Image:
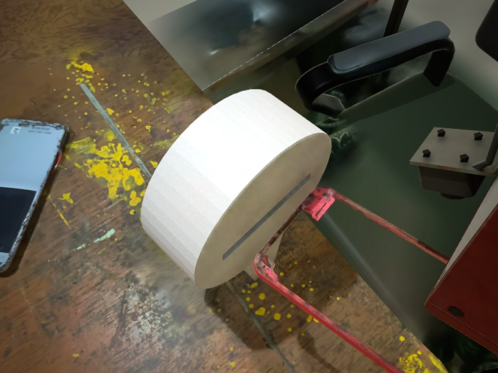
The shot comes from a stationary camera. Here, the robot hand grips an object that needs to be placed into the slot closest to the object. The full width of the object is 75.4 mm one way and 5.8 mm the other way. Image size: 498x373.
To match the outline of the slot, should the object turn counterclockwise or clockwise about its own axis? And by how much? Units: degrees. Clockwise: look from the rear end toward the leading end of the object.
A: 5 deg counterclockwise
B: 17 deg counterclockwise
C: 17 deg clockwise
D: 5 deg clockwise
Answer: A
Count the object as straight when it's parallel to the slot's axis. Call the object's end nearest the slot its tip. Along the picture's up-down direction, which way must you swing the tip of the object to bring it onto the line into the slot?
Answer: Upward
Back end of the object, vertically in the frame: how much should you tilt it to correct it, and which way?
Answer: 7°, down
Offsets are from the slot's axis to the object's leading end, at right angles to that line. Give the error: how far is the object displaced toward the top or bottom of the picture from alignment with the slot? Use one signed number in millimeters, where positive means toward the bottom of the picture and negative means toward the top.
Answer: -3 mm
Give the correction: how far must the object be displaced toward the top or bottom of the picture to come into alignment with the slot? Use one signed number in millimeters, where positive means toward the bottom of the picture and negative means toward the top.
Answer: +3 mm
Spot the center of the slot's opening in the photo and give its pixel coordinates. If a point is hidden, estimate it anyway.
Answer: [268, 214]
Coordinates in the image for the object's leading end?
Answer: [285, 222]
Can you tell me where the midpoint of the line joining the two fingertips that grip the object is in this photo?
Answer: [477, 279]
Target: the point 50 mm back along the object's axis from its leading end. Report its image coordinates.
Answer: [358, 269]
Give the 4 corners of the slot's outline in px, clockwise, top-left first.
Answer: [221, 255], [311, 172], [309, 179], [222, 261]
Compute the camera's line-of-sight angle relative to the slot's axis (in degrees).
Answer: 74 deg
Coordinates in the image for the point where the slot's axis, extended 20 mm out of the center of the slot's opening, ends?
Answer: [293, 235]
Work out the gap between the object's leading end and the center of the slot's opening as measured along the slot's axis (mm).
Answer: 11 mm
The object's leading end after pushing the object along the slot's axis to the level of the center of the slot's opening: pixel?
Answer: [271, 210]
